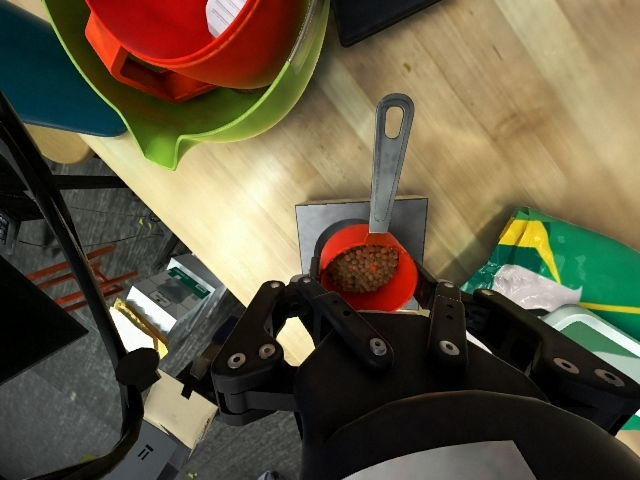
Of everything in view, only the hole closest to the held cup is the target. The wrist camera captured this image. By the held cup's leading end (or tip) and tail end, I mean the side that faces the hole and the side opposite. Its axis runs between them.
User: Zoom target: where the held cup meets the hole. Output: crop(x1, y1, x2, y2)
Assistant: crop(250, 180, 420, 350)
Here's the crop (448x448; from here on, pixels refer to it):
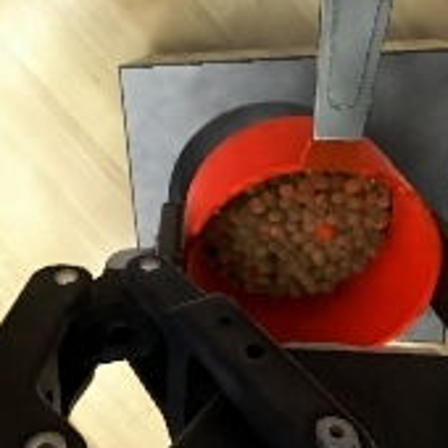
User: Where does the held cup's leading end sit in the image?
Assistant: (290,212)
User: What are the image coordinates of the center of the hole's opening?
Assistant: (272,207)
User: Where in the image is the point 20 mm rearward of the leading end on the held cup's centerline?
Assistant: (301,248)
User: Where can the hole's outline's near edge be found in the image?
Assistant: (273,101)
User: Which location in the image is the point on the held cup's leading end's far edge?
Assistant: (285,293)
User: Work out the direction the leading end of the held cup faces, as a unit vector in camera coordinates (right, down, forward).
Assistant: [0.02, -0.45, 0.90]
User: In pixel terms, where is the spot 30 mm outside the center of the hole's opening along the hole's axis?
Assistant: (270,243)
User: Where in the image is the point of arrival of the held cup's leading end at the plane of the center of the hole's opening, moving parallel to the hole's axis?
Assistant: (289,201)
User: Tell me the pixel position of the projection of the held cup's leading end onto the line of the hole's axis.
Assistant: (271,218)
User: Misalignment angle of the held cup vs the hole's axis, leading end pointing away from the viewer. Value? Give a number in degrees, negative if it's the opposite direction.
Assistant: -10
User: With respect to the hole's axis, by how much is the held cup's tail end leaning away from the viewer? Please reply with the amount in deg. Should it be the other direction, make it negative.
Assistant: 10
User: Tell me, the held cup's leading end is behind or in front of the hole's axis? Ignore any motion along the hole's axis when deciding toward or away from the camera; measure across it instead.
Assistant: in front
